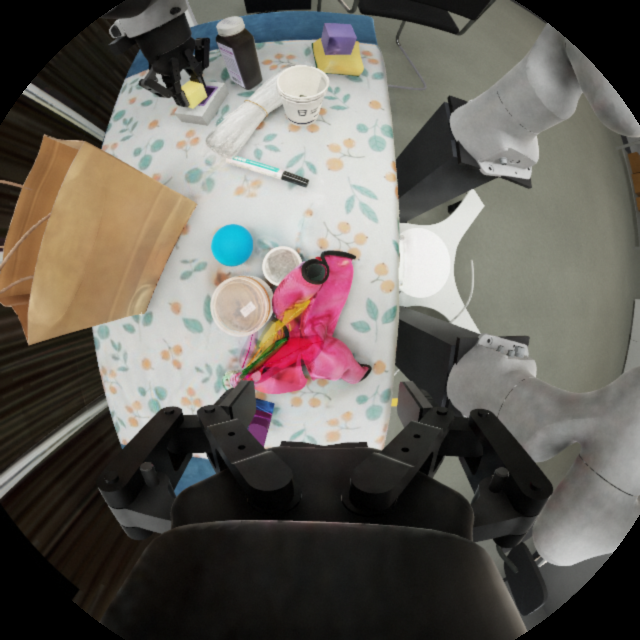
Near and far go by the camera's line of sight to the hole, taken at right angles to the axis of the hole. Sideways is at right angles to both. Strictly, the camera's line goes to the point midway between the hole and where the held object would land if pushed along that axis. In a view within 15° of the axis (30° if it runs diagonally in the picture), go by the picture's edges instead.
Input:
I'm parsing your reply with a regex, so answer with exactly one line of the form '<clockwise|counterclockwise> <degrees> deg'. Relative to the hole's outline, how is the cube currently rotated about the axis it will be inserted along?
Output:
clockwise 10 deg
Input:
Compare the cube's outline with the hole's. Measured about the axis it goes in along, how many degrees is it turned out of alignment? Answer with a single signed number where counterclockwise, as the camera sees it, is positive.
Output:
-10 degrees
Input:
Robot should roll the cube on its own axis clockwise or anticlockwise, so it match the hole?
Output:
anticlockwise
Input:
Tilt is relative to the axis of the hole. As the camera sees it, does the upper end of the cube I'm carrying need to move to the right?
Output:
No
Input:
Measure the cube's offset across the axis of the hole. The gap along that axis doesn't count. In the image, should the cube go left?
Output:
No
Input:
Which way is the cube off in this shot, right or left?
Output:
It's off to the left.
